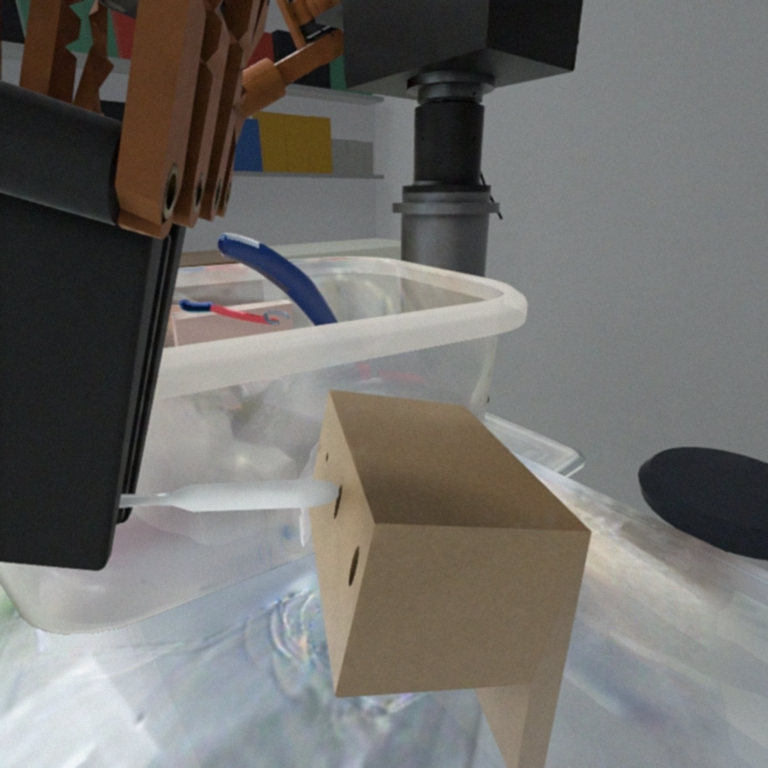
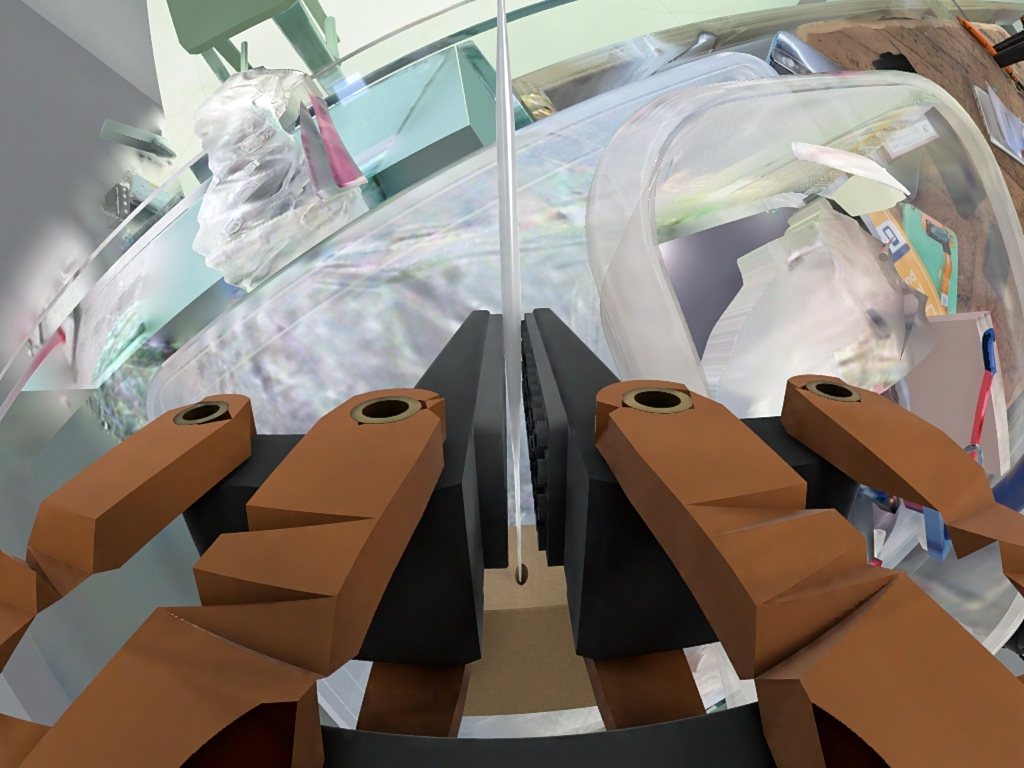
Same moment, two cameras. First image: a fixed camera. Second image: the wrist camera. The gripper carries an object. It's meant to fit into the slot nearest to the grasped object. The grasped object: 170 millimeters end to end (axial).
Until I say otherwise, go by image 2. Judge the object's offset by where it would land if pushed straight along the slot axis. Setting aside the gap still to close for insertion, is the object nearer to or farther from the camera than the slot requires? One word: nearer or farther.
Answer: nearer
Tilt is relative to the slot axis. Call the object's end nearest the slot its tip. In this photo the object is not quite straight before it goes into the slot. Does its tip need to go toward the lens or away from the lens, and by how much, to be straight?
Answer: Away from the lens, 7.4°
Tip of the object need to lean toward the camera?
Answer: No
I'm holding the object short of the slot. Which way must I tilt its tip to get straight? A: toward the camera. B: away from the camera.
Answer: B
